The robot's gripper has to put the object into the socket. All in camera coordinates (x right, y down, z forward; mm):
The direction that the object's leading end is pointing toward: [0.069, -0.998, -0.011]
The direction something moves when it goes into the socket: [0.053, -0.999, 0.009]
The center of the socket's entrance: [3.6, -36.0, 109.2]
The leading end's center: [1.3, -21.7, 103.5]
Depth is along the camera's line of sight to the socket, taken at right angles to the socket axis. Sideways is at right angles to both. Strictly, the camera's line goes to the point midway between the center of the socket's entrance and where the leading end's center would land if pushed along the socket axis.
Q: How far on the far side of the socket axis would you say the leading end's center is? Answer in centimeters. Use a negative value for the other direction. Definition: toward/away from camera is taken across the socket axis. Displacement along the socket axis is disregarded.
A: -0.56
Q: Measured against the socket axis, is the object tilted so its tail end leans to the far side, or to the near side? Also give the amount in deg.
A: 1 degree to the far side
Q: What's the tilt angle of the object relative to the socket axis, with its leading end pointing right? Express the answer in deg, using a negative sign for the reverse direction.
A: 1
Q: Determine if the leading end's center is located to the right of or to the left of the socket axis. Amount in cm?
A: 0.15 cm left
